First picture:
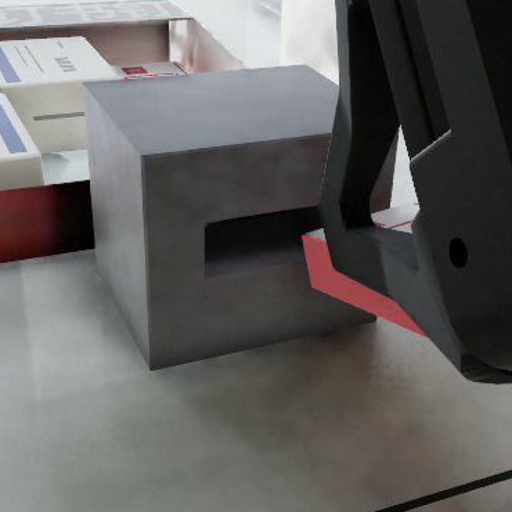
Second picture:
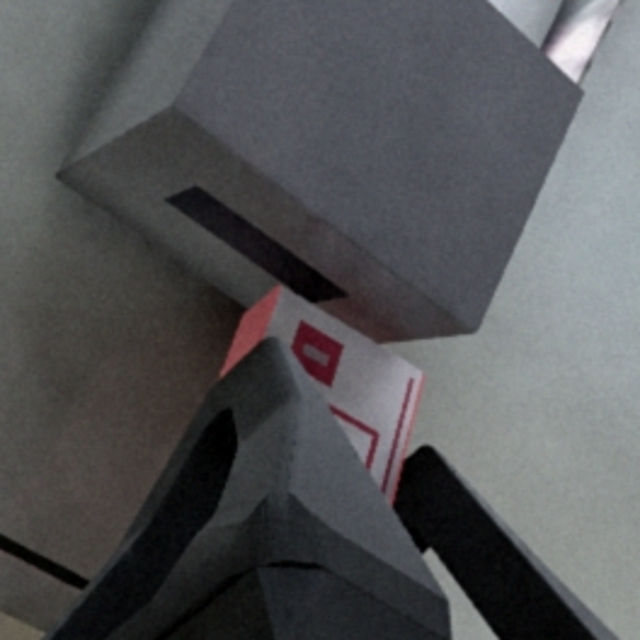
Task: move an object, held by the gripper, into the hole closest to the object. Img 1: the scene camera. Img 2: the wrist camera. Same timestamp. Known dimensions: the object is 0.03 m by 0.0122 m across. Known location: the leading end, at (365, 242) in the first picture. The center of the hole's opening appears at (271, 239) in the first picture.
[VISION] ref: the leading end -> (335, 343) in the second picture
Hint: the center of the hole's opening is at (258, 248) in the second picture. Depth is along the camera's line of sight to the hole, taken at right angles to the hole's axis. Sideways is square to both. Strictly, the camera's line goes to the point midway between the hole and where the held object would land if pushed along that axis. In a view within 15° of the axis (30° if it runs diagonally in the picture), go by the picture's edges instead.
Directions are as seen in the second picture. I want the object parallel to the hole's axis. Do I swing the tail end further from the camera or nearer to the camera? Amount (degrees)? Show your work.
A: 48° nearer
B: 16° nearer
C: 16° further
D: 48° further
If it were straight, the object would be seen about 72° from end-on
It's seen about 56° from end-on
Its tail end leans 72 - 56 = 16° nearer to the camera, so its leading end points further from the camera
=> C

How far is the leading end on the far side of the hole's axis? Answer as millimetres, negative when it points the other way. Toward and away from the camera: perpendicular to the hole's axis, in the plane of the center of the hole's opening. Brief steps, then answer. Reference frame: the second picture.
The second picture: leading end at (335, 343), hole at (258, 248)
The first picture: leading end at (365, 242), hole at (271, 239)
Let g be the gap along the axis, d the offset away from the second picture's camera, and s the offset to the right in the second picture
s ≈ 18.3 mm
In the second picture it looks 7.9 mm out along the axis: 0.94 g + 0.35 d - 0.02 s = 7.9
In the first picture it looks 14.7 mm out along the axis: 0.59 g + 0.77 d + 0.23 s = 14.7
Solving: g = 5.2 mm, d = 9.6 mm
=> 9.6

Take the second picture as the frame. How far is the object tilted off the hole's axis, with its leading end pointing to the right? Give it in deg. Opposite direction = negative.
-6

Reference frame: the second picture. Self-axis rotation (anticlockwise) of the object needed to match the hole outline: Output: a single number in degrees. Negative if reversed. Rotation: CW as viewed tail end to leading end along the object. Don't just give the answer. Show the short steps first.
Across its leading end, its midline runs from (260, 298) to (405, 385)
Matched to the hole, that would run from (266, 294) to (399, 388)
So it's rolled about 7° anticlockwise
=> -7
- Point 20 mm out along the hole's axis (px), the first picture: (312, 283)
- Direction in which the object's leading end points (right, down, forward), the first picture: [-0.41, -0.20, 0.89]
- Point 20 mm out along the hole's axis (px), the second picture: (201, 355)
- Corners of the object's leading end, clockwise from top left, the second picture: (243, 313), (278, 283), (426, 372), (386, 397)
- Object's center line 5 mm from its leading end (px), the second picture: (327, 367)
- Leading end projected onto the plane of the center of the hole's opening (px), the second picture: (348, 316)
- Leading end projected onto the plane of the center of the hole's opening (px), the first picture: (354, 232)

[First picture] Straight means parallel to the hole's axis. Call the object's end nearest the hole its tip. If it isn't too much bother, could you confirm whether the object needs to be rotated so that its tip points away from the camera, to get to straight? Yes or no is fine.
No

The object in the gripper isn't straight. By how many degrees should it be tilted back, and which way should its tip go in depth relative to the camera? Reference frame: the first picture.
14°, tip toward the camera

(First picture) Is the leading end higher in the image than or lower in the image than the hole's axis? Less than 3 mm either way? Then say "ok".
Higher

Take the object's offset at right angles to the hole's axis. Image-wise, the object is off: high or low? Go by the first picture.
High
